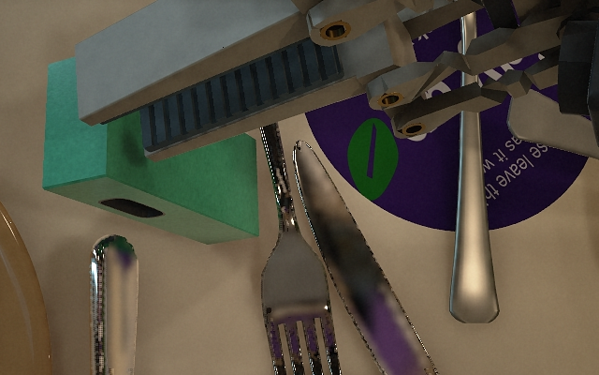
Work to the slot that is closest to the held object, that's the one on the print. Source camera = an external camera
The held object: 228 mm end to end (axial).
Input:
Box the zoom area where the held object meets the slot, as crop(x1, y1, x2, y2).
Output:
crop(0, 95, 280, 375)
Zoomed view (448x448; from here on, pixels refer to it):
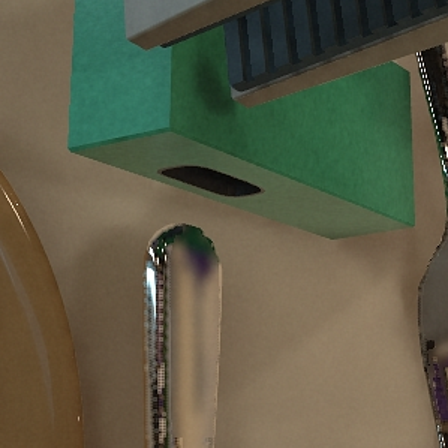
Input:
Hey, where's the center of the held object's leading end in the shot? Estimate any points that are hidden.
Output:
(185, 226)
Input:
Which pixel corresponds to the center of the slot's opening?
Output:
(214, 181)
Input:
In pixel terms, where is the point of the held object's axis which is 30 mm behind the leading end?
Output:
(181, 389)
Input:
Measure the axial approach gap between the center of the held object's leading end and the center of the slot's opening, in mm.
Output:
7.0 mm
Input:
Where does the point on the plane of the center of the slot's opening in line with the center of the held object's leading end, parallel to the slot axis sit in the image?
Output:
(186, 190)
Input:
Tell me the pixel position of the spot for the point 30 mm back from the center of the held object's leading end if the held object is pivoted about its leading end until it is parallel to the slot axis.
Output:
(182, 389)
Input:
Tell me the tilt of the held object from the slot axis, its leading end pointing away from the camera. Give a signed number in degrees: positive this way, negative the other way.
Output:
-1
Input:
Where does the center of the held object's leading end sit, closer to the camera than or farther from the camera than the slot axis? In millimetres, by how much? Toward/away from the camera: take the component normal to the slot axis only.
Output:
Farther, 6.4 mm
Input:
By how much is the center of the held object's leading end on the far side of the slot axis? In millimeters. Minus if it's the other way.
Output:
6.4
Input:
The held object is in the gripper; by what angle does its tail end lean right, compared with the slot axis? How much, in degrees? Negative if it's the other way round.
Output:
0
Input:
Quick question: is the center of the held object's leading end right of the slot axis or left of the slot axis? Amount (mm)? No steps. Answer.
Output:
Left, 5.1 mm
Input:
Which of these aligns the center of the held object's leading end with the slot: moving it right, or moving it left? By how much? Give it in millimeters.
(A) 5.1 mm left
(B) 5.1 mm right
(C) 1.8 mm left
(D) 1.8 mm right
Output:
B
